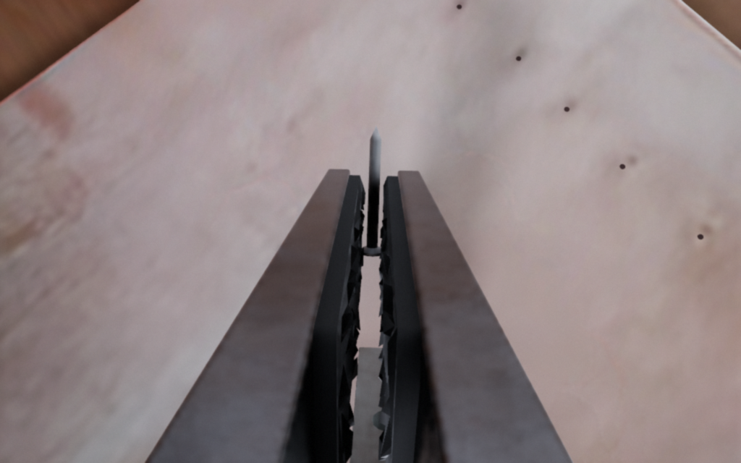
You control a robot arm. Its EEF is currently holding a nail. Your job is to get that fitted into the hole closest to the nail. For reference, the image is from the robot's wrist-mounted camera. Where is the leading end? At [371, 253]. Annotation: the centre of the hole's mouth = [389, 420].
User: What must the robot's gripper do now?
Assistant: Move the nail 4.2 mm right and 6.0 mm to the near side. Then slide it straight in.
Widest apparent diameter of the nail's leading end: 24 px
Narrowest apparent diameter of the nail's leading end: 7 px
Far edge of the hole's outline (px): [389, 409]
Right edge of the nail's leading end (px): [383, 253]
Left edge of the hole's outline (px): [371, 419]
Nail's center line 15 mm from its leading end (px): [374, 175]
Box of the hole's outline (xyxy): [371, 409, 406, 431]
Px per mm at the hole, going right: 5.1
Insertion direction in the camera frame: [-0.02, 0.97, 0.23]
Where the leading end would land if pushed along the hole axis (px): [369, 401]
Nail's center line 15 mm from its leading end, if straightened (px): [373, 175]
